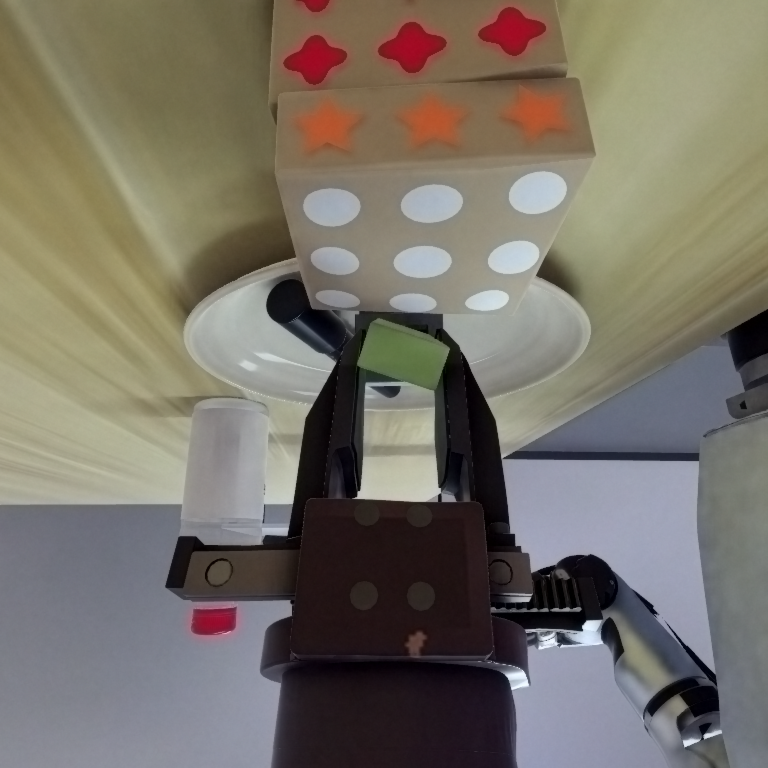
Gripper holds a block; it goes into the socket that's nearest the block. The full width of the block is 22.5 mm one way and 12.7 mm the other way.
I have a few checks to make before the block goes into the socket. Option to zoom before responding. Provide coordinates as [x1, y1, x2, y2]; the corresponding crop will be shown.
[310, 230, 480, 400]
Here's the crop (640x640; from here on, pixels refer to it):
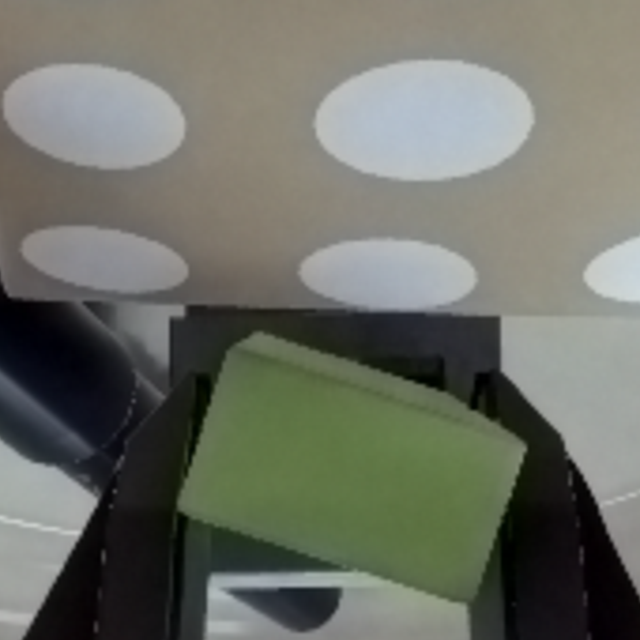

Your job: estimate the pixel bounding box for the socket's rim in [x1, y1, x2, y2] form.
[232, 355, 447, 481]

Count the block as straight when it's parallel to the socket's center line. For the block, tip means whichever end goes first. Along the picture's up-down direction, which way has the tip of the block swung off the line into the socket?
Upward

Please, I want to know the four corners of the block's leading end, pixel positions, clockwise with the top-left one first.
(255, 330), (452, 394), (415, 505), (220, 441)

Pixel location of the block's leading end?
(336, 418)

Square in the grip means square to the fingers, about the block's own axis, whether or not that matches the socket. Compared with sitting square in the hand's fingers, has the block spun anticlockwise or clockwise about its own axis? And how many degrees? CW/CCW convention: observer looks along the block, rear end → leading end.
clockwise, 18.9°

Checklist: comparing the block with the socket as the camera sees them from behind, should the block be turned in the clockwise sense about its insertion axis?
No

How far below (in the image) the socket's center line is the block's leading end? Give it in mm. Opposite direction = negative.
0.3

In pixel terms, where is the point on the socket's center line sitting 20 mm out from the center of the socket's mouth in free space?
(341, 388)

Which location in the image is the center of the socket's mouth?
(339, 418)

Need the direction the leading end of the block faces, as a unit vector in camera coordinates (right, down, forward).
[0.01, -0.14, 0.99]

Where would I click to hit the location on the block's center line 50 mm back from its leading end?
(345, 453)

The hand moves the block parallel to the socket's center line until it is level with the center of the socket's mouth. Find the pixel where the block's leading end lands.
(336, 421)

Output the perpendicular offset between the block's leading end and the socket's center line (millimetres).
0.5 mm
